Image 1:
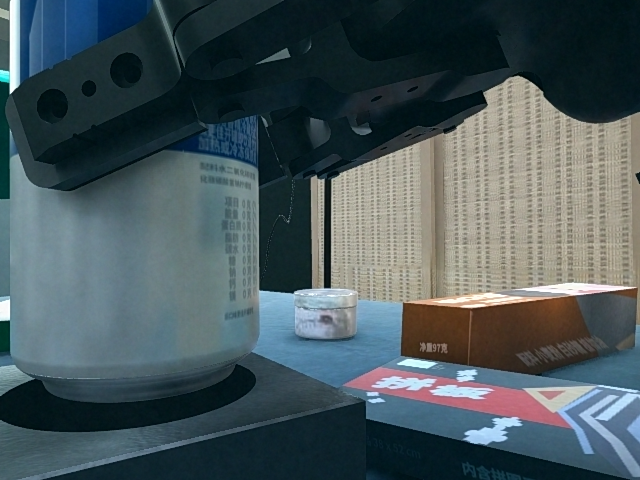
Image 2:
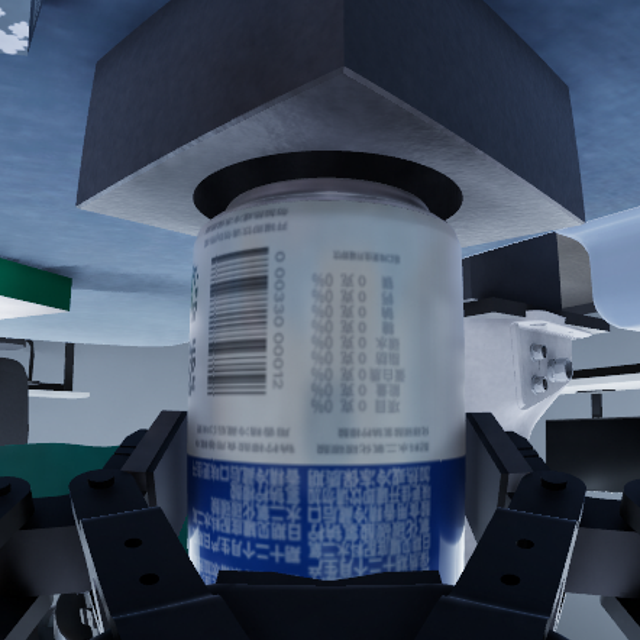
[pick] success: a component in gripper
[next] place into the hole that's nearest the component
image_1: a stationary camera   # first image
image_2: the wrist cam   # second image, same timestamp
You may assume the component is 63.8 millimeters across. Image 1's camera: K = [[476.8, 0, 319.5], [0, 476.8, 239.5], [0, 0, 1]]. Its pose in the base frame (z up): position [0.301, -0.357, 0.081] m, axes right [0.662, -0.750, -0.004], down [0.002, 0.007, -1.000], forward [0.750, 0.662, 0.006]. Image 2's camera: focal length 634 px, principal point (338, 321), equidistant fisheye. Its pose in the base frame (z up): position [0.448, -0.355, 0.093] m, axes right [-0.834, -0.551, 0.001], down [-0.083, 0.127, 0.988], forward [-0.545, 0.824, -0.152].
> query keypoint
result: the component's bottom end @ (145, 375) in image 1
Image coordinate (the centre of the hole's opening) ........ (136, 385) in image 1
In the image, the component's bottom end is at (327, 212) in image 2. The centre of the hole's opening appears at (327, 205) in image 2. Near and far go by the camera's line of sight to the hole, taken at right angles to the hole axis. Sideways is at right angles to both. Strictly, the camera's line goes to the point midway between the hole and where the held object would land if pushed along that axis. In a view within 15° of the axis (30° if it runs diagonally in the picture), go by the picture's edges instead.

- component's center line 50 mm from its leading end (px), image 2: (326, 420)
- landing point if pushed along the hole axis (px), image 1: (145, 385)
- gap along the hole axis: 2.9 mm
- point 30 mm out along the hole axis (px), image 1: (136, 278)
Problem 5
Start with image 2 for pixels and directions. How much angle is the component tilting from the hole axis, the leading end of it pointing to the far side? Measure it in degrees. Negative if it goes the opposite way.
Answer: 0
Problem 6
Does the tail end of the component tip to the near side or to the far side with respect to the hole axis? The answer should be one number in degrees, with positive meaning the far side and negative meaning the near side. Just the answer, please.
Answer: 0
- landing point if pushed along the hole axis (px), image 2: (327, 201)
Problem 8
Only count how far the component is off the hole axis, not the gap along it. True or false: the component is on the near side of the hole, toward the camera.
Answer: True
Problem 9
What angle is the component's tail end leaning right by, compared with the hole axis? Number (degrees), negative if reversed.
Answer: 0
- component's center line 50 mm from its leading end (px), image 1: (144, 197)
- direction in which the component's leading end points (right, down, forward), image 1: [0.01, 1.00, -0.01]
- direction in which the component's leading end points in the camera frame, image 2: [0.00, -0.99, 0.15]
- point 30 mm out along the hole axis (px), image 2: (327, 324)
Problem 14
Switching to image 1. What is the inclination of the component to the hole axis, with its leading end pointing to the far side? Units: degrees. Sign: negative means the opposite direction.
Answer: 0
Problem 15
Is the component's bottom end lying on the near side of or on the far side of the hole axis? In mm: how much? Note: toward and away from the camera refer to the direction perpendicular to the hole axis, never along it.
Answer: near side, 1.3 mm
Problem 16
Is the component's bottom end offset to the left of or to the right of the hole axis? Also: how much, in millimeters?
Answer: right, 2.4 mm
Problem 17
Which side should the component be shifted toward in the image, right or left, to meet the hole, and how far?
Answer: Left, 2.4 mm
